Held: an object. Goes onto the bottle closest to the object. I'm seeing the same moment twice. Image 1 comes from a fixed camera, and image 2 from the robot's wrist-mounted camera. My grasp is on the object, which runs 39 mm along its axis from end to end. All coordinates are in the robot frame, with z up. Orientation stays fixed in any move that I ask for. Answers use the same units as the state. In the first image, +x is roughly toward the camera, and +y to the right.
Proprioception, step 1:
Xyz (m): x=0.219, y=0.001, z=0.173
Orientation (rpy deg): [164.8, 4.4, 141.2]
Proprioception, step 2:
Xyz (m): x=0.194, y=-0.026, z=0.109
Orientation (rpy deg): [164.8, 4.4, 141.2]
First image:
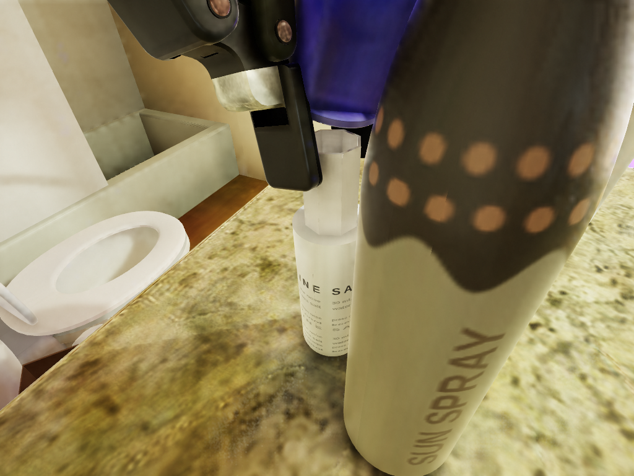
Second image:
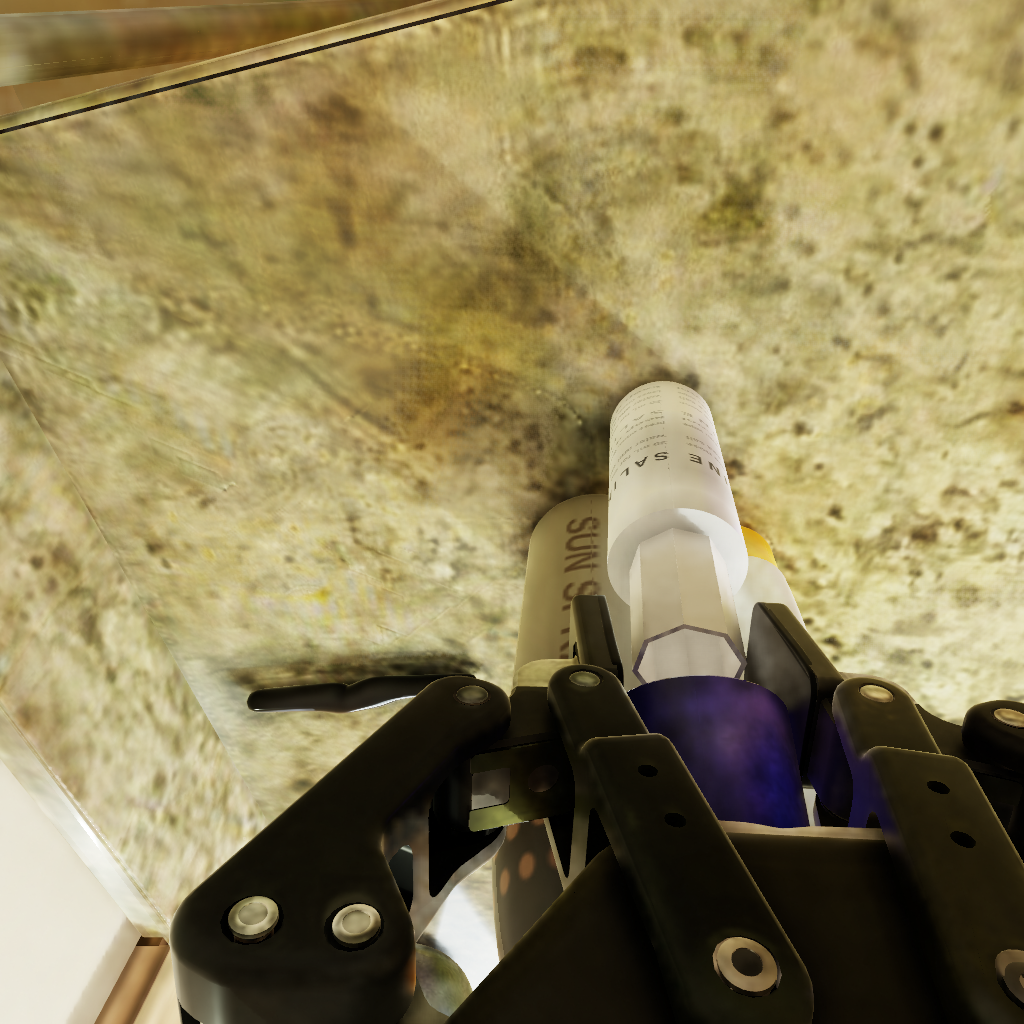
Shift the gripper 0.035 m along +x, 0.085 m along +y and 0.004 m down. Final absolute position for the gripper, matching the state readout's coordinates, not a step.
x=0.229, y=0.059, z=0.105
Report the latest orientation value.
[164.8, 4.4, 141.2]
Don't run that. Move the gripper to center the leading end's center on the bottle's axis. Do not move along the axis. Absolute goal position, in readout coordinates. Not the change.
x=0.194, y=-0.026, z=0.109
